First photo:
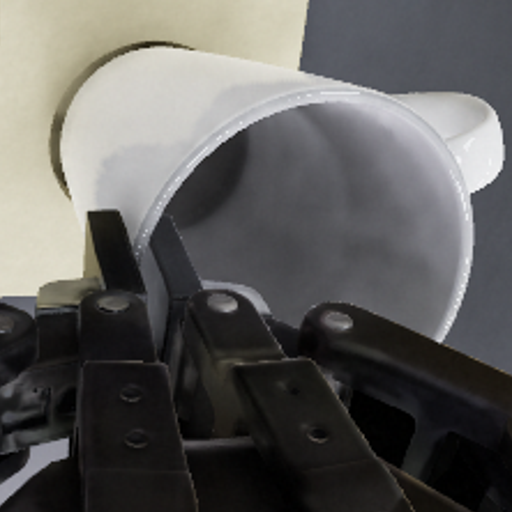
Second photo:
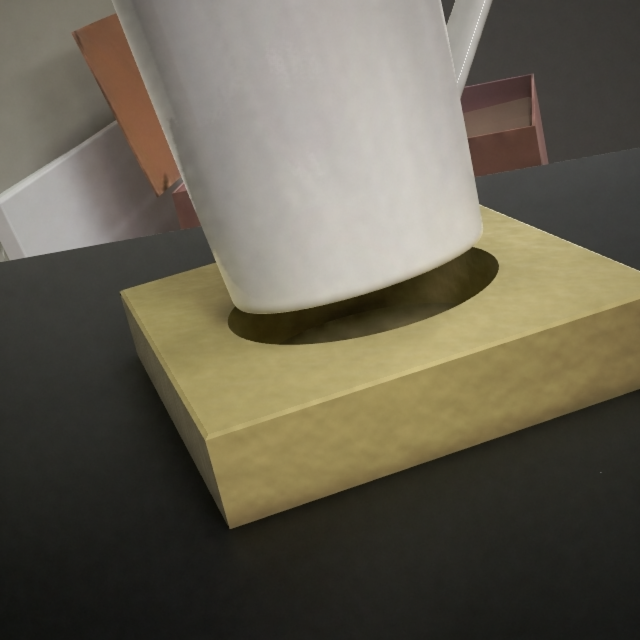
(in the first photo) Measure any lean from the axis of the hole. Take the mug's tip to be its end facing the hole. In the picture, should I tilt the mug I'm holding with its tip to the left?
Yes
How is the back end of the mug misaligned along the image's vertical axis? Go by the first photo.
Tilted up
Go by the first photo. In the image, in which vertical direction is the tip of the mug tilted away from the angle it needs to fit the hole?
Down
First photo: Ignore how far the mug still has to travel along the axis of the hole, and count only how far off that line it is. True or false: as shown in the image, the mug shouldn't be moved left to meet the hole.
False
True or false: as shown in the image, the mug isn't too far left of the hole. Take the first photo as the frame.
True
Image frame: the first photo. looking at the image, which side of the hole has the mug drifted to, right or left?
right
